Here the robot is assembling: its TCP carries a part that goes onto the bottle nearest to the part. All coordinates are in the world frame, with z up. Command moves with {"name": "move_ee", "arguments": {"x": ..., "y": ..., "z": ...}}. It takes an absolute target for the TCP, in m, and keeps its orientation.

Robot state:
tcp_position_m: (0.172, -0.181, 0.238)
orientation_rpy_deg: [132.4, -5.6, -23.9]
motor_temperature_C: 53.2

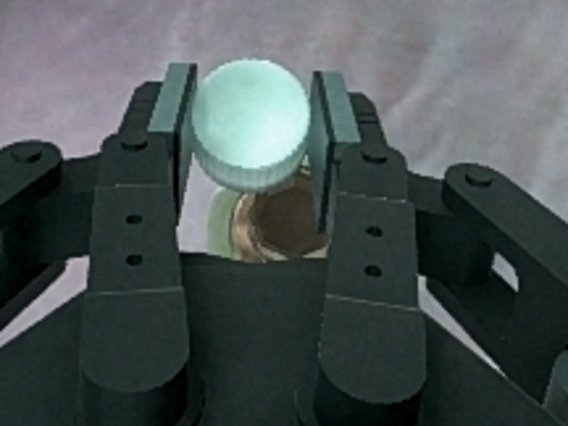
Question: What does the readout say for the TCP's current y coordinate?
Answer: -0.181
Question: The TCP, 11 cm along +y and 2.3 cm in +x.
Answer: {"name": "move_ee", "arguments": {"x": 0.195, "y": -0.071, "z": 0.238}}
